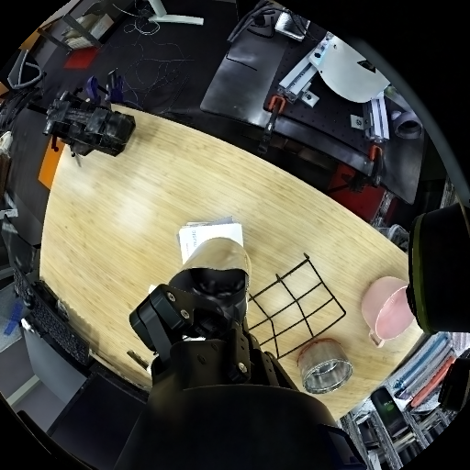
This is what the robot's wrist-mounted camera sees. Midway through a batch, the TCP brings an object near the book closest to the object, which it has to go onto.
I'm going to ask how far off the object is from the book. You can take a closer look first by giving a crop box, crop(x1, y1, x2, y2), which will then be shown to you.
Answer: crop(120, 190, 300, 370)
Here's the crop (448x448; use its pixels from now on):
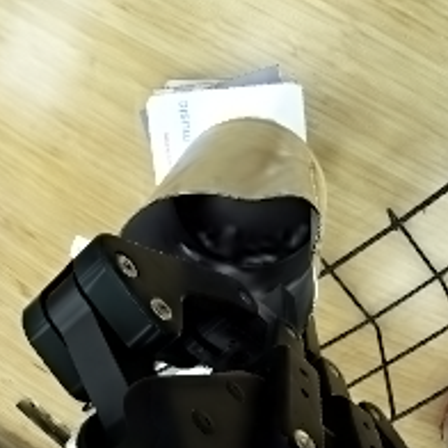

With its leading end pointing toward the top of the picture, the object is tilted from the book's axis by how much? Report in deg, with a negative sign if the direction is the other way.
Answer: 1

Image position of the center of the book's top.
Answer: (227, 159)

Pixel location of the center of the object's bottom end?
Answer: (247, 194)

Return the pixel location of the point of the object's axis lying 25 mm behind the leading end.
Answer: (239, 213)

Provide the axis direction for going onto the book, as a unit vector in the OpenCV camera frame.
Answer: [0.08, -0.14, 0.99]

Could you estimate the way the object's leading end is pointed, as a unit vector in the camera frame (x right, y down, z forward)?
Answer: [0.07, -0.17, 0.98]

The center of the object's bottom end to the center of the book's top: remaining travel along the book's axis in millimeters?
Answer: Can't tell exactly at this size: about 65 to 97 mm. A closer look would settle it.

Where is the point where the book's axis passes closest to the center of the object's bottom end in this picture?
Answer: (198, 195)

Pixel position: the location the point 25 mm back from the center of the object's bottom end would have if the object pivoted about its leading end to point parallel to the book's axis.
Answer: (238, 212)

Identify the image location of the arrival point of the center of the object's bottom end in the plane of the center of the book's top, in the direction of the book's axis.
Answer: (265, 158)
